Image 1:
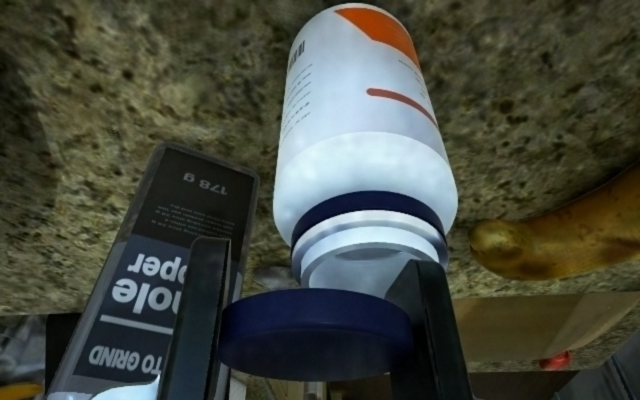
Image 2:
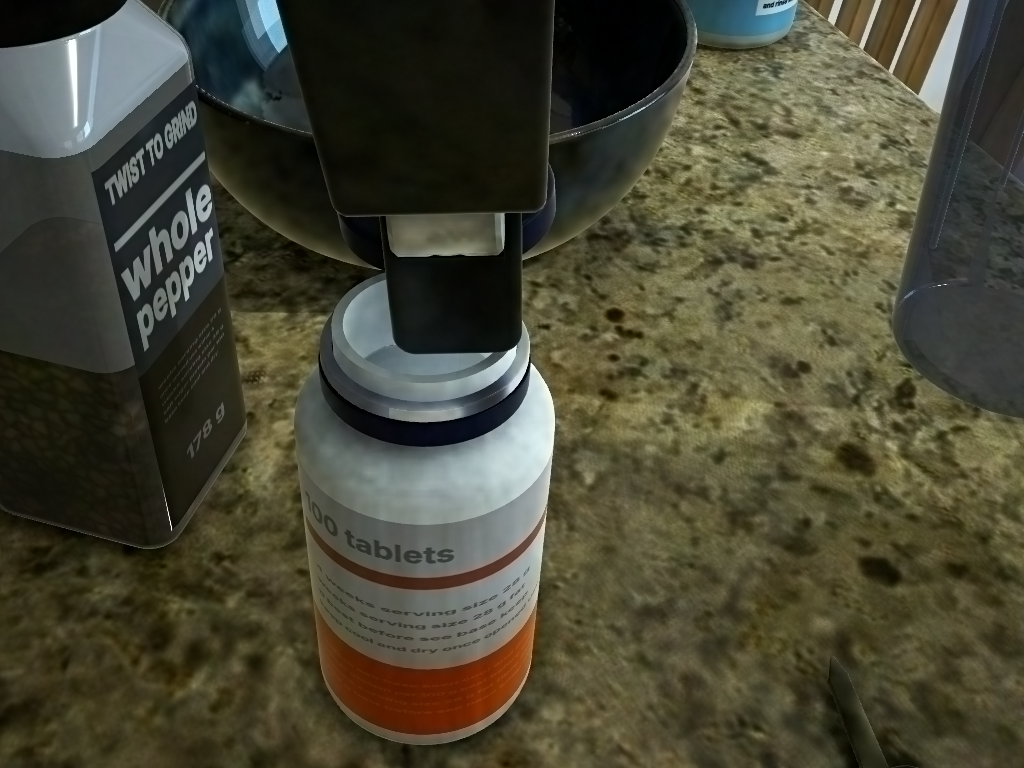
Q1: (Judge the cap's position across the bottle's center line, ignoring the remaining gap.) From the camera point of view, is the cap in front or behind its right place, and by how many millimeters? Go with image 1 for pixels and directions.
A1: In front, 7.0 mm
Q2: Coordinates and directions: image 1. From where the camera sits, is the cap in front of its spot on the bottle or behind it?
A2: in front
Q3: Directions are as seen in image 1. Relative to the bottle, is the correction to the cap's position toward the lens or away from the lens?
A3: Away from the lens
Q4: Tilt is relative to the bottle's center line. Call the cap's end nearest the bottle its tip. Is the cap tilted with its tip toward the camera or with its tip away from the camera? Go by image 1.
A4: It's tilted 7° with its tip toward the camera.
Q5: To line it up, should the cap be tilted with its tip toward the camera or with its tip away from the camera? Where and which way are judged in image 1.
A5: Tilt it 7° with its tip away from the camera.
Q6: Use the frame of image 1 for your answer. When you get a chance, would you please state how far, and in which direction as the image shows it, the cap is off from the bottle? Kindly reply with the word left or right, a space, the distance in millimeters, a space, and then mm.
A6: left 12.6 mm
